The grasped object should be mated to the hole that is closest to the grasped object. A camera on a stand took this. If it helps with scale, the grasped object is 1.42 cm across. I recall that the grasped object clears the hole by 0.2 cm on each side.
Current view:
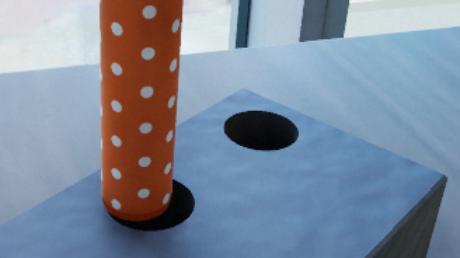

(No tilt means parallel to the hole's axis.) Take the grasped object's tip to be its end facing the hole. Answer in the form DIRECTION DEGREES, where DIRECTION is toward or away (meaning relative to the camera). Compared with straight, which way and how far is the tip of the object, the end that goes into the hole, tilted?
away 3
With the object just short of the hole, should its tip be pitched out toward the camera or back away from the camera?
Out toward the camera
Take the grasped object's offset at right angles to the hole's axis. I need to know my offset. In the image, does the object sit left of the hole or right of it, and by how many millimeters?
Left of it, 3 mm
